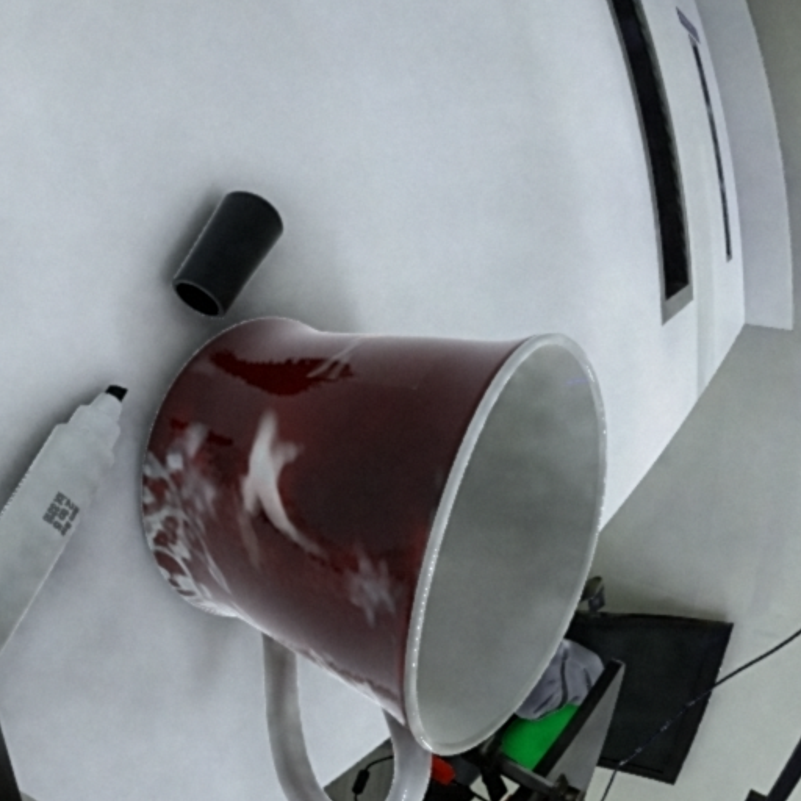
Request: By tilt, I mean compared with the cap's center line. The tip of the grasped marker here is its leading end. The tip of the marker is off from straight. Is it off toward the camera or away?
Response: away
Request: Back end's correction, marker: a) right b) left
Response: b
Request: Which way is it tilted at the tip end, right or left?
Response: left
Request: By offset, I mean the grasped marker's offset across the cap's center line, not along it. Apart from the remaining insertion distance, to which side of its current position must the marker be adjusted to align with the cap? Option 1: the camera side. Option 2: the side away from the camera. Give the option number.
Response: 1
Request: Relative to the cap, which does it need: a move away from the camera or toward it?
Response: toward
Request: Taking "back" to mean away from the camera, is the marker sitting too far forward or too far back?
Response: too far back
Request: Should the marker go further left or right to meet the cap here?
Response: right
